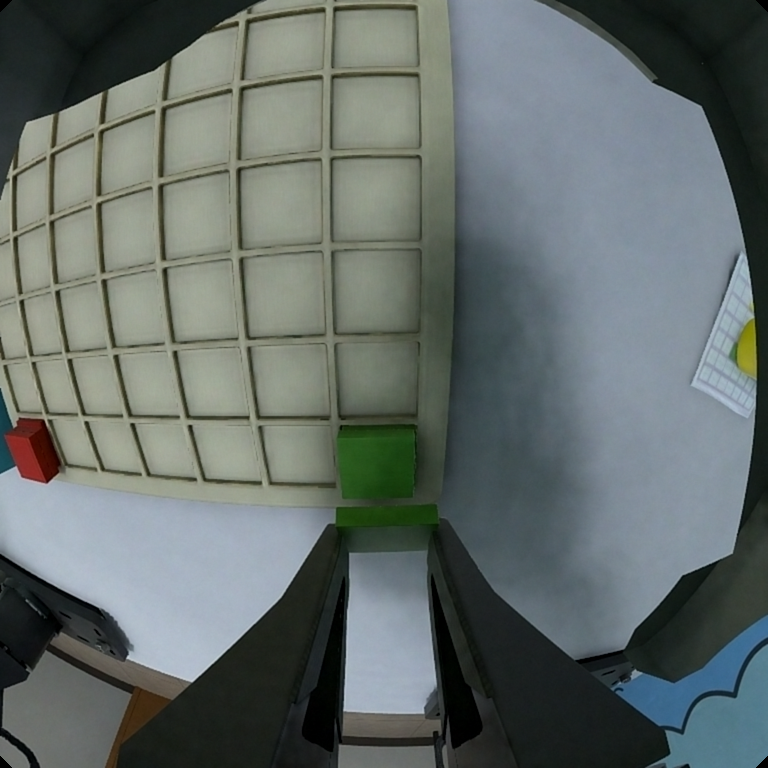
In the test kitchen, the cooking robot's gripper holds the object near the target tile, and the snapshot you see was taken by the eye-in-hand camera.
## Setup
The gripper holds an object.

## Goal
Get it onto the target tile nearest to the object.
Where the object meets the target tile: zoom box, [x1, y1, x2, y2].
[300, 410, 480, 590]
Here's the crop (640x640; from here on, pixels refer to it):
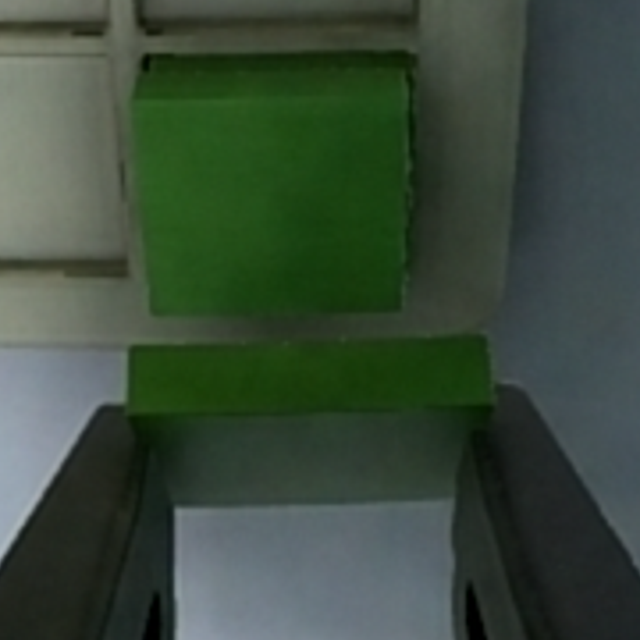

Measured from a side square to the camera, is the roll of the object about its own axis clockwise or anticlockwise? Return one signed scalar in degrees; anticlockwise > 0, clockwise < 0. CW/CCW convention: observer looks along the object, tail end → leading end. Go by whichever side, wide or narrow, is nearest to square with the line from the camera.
-1

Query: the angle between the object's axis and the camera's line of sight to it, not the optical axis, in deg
71

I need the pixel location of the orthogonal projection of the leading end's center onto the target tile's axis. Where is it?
(272, 400)

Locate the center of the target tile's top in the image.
(272, 213)

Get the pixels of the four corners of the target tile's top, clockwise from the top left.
(126, 99), (410, 93), (404, 314), (148, 319)

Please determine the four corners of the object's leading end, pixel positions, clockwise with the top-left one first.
(126, 342), (489, 332), (454, 441), (162, 449)

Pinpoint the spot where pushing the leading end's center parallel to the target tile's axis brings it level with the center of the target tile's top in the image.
(302, 213)

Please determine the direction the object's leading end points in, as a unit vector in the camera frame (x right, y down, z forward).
[-0.03, -0.75, 0.66]

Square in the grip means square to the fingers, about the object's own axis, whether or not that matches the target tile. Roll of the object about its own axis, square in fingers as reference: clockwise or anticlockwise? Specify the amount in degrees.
0 degrees

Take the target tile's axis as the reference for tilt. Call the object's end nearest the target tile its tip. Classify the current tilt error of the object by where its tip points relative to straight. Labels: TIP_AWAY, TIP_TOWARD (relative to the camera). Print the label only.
TIP_TOWARD

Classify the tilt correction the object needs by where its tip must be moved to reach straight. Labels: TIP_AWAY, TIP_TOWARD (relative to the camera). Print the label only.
TIP_AWAY

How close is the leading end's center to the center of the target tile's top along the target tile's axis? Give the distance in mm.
26 mm

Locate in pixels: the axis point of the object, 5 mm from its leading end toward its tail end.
(310, 460)

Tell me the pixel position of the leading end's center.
(308, 400)

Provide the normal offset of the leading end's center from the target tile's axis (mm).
3
